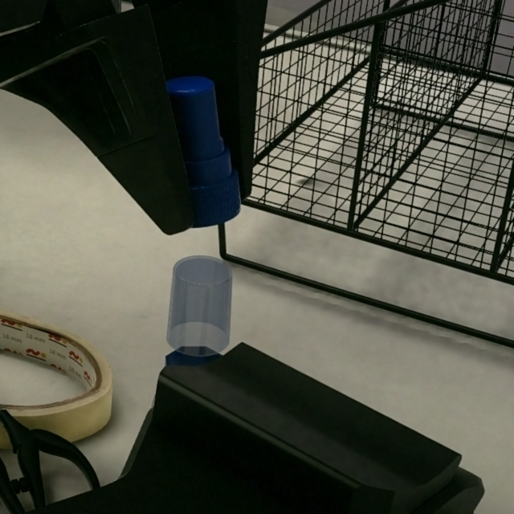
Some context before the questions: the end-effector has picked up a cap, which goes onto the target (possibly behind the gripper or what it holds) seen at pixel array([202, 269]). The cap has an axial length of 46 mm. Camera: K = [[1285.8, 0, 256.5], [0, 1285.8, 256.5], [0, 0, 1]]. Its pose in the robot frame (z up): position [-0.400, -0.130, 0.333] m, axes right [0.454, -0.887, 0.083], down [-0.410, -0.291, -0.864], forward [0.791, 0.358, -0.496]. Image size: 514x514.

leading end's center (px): (199, 212)
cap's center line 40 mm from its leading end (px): (188, 98)
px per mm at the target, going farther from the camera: 1.5
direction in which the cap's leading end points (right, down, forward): [0.07, 0.91, 0.41]
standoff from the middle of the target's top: 20 mm
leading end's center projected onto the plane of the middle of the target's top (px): (196, 263)
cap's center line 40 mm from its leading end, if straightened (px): (207, 102)

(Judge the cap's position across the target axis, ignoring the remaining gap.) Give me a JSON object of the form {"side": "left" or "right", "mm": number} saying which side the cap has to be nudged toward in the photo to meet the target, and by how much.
{"side": "right", "mm": 3}

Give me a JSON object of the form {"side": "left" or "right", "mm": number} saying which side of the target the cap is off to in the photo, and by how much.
{"side": "left", "mm": 3}

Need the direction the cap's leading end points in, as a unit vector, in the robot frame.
[-0.02, -0.18, -0.98]

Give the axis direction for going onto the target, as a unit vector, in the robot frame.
[0.00, 0.00, -1.00]

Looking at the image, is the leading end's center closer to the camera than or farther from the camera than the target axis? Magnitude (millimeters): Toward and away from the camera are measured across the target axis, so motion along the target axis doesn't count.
farther, 4 mm

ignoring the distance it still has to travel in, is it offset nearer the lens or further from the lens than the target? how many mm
further from the lens, 4 mm

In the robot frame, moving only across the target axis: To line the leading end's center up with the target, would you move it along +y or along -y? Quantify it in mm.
-y, 4 mm

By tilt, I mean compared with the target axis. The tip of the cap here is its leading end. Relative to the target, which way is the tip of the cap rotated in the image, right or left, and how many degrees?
Right, 9 degrees

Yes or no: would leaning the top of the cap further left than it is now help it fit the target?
no

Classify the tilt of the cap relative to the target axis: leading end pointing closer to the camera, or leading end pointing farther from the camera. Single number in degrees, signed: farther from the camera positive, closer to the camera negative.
-6

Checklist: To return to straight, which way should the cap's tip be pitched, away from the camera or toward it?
The tip should be pitched 6° away from the camera.
